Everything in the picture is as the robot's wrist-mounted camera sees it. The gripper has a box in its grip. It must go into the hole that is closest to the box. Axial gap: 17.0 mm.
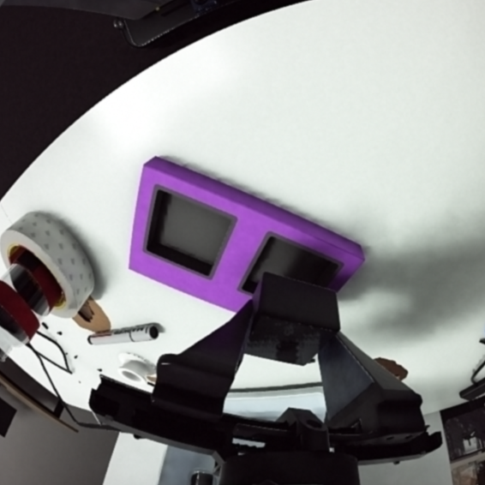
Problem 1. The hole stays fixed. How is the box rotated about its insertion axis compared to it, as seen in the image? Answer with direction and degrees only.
counterclockwise 6 degrees
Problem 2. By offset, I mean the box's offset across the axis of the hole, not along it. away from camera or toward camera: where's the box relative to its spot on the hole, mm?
away from camera, 8.2 mm
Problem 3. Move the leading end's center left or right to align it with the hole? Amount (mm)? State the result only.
0.5 mm left
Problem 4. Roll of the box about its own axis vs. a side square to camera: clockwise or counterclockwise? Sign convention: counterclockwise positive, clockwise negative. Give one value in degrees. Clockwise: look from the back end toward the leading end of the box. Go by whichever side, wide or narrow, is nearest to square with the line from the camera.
-19
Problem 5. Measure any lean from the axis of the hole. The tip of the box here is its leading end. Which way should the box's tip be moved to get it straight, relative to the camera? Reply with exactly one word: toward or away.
away
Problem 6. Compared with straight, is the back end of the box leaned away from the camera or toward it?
Away from the camera
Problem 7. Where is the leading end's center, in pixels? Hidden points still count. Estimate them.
(287, 304)
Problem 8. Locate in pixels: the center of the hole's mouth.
(288, 278)
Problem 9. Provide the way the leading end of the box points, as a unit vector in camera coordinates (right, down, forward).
[0.08, -0.64, 0.77]
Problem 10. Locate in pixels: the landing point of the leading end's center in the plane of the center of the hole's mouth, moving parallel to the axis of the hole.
(288, 286)
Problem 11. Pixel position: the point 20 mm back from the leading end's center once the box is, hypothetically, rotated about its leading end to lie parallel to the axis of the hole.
(286, 328)
